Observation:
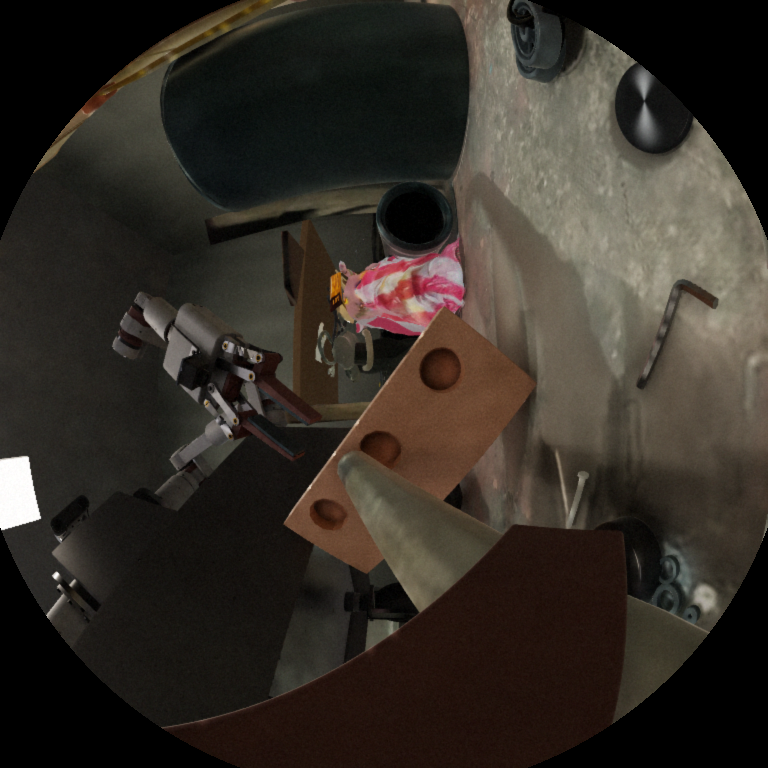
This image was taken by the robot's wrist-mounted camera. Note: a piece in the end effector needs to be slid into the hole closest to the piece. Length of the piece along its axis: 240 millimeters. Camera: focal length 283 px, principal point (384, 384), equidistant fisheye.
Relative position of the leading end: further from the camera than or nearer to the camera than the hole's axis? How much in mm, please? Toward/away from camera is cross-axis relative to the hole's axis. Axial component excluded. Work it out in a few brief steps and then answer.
Leading end at (355, 468), hole at (379, 451)
Gap along the axis ≈ 8.4 mm
Pushed straight in, it lands at (357, 463)
Its miss has a component of 17.3 px further from the camera
Scale that way ≈ 1.19 px/mm
Offset = 17.3 / 1.19 = 14.5 mm
Answer: further, 14.5 mm
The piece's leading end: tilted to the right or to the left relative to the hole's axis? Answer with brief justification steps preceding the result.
Leading end at (355, 468)
50 mm back along its center line: (370, 487)
If it were straight, that would be at (343, 503)
The difference has a component of 22.6 px to the right
At about 1.74 px/mm, that's 22.6 / 1.74 = 13.0 mm
Its tail end leans asin(13.0 / 50) = 15° that way, so its leading end points to the left
Answer: left
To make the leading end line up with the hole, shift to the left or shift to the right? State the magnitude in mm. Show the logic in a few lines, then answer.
Leading end at (355, 468), hole at (379, 451)
Gap along the axis ≈ 8.4 mm
Pushed straight in, it lands at (357, 463)
Its miss has a component of 19.1 px to the left
Scale that way ≈ 1.32 px/mm
Offset = 19.1 / 1.32 = 14.5 mm
Answer: right, 14.5 mm
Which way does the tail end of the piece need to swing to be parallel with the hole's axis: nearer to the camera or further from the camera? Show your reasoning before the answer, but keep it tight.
Leading end at (355, 468)
50 mm back along its center line: (370, 487)
If it were straight, that would be at (343, 503)
The difference has a component of 19.8 px nearer to the camera
At about 1.44 px/mm, that's 19.8 / 1.44 = 13.8 mm
Its tail end leans asin(13.8 / 50) = 16° that way, so its leading end points further from the camera
Answer: further
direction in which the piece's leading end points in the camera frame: [-0.27, 0.06, 0.96]
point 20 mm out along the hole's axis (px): (378, 462)
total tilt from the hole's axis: 22 degrees
